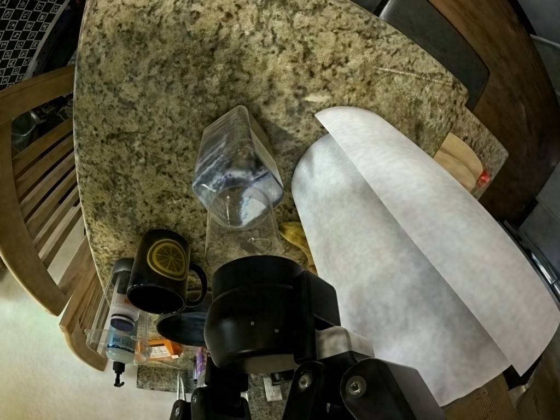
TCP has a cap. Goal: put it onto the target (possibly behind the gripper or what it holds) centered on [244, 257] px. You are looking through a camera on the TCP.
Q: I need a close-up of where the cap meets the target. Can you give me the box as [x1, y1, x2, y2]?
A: [80, 180, 320, 420]
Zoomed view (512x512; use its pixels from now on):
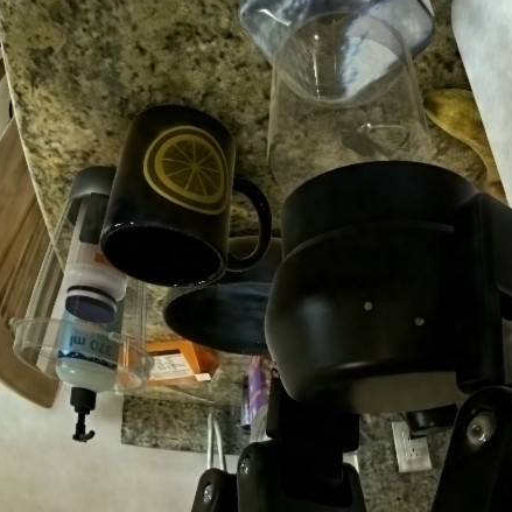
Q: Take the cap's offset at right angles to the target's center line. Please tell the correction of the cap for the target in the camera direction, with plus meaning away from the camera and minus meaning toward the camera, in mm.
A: +3.8 mm
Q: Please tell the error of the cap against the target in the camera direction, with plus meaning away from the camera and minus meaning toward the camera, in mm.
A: -3.8 mm
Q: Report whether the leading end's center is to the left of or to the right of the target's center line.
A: right
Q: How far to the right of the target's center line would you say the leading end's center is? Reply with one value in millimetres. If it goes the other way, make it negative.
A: 6.3
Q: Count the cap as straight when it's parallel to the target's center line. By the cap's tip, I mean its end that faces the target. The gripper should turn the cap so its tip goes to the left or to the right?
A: So the tip goes to the left.
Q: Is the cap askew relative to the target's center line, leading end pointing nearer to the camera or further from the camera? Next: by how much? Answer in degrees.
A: 2 deg nearer
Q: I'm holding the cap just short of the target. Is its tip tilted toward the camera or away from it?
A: Toward the camera.
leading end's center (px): (382, 220)
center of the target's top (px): (350, 166)
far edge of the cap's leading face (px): (385, 263)
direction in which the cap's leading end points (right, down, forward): [-0.13, -0.68, 0.73]
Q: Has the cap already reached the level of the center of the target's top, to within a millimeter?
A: no
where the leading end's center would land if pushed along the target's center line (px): (373, 154)
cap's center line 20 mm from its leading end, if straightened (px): (393, 296)
